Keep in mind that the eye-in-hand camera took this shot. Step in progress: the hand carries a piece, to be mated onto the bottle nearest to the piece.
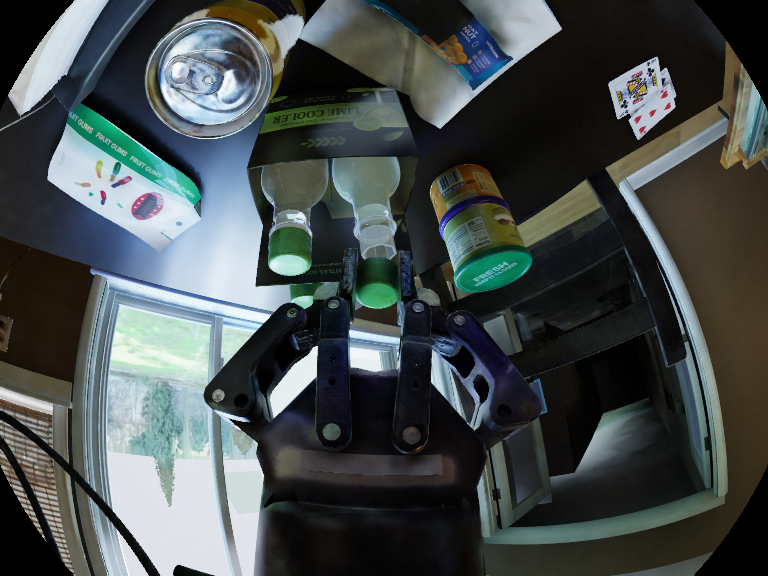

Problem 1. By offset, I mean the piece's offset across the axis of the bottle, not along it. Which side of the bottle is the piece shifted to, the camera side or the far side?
The far side, 7.8 mm.

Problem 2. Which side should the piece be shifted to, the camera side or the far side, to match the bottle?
The camera side, 7.8 mm.

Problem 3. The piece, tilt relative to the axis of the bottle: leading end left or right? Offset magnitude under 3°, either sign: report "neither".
right

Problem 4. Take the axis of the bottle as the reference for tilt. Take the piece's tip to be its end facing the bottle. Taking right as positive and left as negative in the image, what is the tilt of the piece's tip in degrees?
8°

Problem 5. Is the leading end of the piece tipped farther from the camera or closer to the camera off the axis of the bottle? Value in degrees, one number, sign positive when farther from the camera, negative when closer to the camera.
15

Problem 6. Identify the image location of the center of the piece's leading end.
[377, 272]

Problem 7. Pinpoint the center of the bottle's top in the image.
[379, 253]

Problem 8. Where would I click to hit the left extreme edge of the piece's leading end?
[355, 274]

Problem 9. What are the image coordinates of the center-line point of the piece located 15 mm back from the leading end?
[376, 292]

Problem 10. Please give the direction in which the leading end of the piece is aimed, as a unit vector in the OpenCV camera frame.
[0.01, -0.75, 0.66]

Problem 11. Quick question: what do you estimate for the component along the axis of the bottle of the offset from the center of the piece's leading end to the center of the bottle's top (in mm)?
7.7 mm

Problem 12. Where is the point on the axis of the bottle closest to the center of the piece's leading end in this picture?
[380, 265]

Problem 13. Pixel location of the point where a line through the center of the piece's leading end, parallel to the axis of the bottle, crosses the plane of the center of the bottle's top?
[376, 261]
